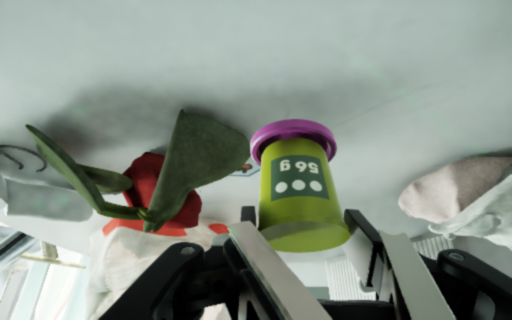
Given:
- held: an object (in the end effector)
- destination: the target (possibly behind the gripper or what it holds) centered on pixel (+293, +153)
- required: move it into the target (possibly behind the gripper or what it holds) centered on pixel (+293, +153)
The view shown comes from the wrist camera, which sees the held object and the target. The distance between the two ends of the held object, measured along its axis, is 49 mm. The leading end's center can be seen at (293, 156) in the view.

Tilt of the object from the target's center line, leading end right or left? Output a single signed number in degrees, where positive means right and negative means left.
-1
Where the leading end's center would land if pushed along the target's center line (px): (293, 154)

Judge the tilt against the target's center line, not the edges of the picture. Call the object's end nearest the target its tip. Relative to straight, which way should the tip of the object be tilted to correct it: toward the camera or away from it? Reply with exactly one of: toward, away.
toward

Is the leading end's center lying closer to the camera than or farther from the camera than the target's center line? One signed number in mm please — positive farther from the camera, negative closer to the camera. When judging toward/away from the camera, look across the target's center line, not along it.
0.3
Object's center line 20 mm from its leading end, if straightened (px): (294, 187)
